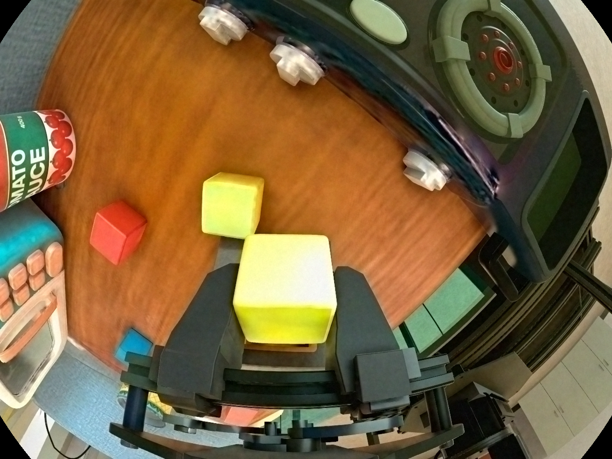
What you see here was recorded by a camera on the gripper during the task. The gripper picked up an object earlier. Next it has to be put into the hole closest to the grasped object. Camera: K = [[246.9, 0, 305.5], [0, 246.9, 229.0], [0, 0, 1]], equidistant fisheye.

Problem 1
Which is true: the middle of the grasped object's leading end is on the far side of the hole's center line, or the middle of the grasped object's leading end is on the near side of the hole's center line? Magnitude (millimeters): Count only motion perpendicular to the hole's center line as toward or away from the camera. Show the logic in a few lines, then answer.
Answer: Leading end at (286, 311), hole at (276, 313)
Gap along the axis ≈ 18.1 mm
Pushed straight in, it lands at (286, 325)
Its miss has a component of 12.4 px to the near side
Scale that way ≈ 1.97 px/mm
Offset = 12.4 / 1.97 = 6.3 mm
Answer: near side, 6.3 mm
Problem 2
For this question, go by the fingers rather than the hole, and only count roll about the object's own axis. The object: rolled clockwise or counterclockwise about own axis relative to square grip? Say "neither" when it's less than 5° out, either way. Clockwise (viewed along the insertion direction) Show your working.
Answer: Across its leading end, its midline runs from (250, 310) to (323, 311)
Square in the fingers, that would run from (250, 310) to (323, 310)
So it's rolled about 1° clockwise
Answer: neither
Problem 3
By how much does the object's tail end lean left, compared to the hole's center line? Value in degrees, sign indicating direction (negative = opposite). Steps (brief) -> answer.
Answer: Leading end at (286, 311)
20 mm back along its center line: (285, 282)
If it were straight, that would be at (286, 289)
The difference has a component of 0.4 px left
At about 3.01 px/mm, that's 0.4 / 3.01 = 0.1 mm
Its tail end leans asin(0.1 / 20) = 0° that way
Answer: 0
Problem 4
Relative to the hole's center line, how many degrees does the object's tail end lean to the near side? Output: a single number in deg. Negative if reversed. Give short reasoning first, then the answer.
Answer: If it were straight, the object would be seen about 21° from end-on
It's seen about 29° from end-on
Its tail end leans 29 - 21 = 8° to the far side, so its leading end points to the near side
Answer: -8
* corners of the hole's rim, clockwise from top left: (246, 282), (310, 284), (311, 347), (239, 343)
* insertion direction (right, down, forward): [-0.06, 0.65, 0.76]
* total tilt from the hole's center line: 8°
